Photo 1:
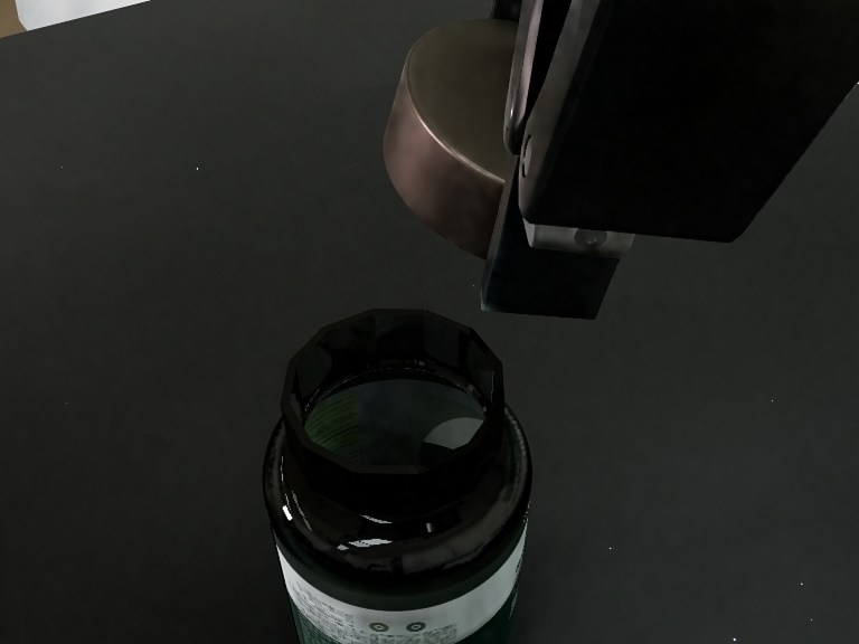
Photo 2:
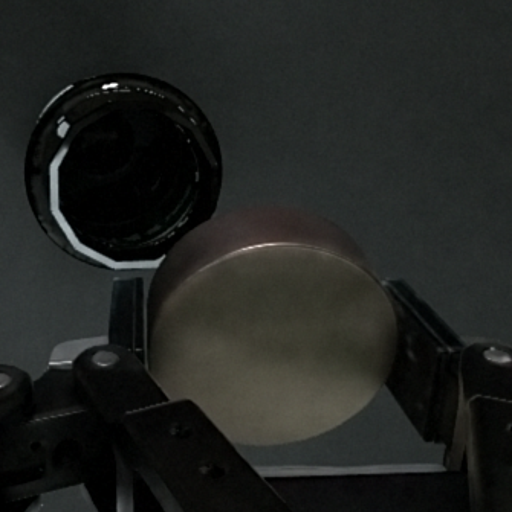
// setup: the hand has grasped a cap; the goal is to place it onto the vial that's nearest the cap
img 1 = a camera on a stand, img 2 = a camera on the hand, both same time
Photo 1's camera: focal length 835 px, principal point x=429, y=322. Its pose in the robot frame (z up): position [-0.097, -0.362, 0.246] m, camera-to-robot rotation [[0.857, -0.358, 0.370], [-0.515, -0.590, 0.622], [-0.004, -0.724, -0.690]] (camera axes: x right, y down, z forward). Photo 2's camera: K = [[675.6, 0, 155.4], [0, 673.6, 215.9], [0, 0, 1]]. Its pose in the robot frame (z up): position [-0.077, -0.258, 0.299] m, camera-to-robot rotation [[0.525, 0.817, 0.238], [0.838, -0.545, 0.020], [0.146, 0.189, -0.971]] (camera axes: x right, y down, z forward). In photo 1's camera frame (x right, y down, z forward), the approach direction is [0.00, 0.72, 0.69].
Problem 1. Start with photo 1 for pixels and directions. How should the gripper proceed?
Swing the cap's tail end 16° to the left and 7° away from the viewer, pivoting on its leading end. Move the cap 23.9 mm to the left and 25.8 mm toward the viewer. Then slide it straight on.
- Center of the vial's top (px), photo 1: x=393, y=383
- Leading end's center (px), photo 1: x=511, y=173
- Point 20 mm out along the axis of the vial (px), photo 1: x=390, y=314
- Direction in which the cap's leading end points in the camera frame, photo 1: [-0.27, 0.61, 0.75]
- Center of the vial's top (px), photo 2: x=135, y=187
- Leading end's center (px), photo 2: x=260, y=306
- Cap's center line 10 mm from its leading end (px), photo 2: x=267, y=331
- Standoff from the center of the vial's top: 36.0 mm
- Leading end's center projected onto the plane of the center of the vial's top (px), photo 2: x=223, y=267
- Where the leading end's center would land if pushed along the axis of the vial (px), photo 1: x=501, y=303

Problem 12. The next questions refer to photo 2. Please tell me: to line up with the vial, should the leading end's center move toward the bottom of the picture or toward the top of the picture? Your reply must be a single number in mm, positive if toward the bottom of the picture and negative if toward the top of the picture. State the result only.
-24.1

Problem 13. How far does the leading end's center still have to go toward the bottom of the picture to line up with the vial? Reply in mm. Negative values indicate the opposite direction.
-24.1

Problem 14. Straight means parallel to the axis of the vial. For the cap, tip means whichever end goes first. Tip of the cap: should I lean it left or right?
Left.

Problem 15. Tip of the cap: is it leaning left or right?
Right.
